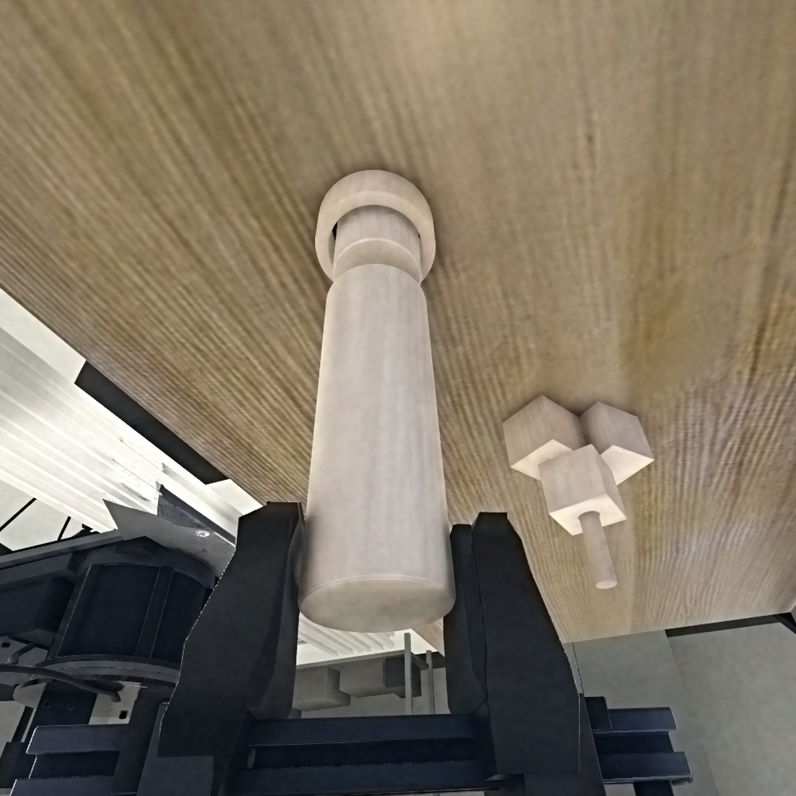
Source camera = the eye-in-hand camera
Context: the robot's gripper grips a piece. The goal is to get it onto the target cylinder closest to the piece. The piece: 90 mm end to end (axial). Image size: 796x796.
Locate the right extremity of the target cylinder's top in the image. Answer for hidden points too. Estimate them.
x=421, y=281
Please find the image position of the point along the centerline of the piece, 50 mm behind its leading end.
x=376, y=439
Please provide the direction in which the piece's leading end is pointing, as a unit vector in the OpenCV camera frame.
[-0.06, -0.78, 0.62]
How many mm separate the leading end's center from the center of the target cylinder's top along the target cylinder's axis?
18.3 mm
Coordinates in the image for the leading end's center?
x=376, y=307
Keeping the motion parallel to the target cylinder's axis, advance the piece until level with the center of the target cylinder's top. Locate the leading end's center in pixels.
x=377, y=271
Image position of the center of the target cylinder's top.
x=377, y=279
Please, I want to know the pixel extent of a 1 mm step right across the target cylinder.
3.1
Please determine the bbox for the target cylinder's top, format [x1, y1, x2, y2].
[331, 238, 421, 315]
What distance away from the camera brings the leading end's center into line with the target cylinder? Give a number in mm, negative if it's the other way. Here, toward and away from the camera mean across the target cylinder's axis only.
3.2
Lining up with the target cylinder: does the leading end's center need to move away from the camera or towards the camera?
away
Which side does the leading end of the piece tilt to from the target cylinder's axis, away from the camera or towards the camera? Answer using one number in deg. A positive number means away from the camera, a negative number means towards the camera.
1
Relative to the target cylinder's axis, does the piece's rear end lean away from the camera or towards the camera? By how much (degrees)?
towards, 1 degree
